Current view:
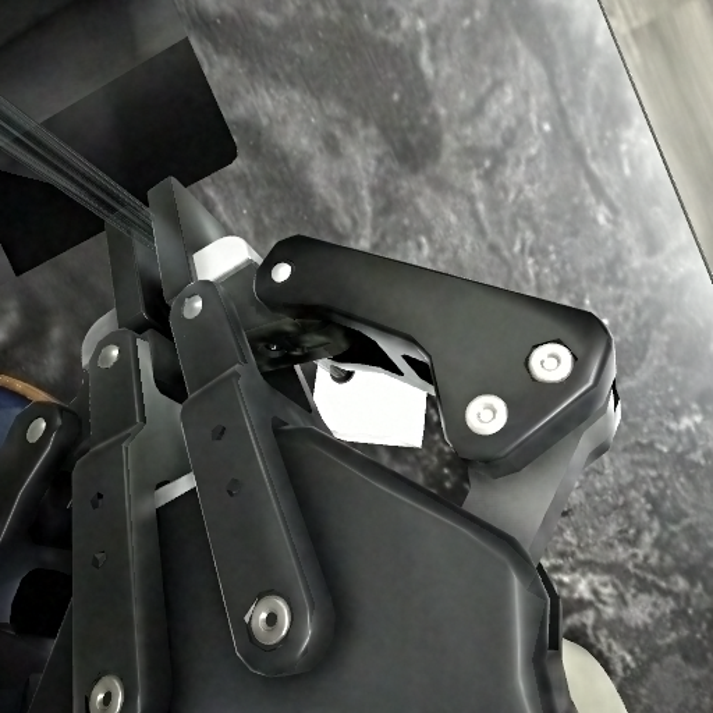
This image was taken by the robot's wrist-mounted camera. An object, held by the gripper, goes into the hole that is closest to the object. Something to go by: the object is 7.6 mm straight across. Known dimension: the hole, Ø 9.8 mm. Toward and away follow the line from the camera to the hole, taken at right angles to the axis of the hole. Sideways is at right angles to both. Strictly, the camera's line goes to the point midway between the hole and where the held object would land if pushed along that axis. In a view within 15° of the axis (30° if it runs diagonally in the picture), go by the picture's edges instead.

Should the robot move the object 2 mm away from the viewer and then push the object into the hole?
No. Tilt the object's rear end 3 degrees toward the bottom of the picture and 3 degrees toward the viewer, pivoting on its leading end. Then make that move, and slide it straight in.
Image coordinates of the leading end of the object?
[340, 368]
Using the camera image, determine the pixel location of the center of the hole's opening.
[342, 370]
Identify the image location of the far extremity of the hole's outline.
[333, 364]
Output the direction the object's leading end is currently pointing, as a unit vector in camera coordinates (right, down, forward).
[0.37, 0.30, 0.88]
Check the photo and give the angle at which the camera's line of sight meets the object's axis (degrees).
29 degrees
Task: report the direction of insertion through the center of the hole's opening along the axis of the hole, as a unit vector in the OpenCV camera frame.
[0.36, 0.24, 0.90]
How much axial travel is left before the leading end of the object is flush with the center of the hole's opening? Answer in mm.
7 mm
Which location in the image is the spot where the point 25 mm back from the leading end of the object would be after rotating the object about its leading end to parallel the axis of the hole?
[313, 353]
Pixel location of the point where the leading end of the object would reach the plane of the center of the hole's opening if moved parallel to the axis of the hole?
[346, 372]
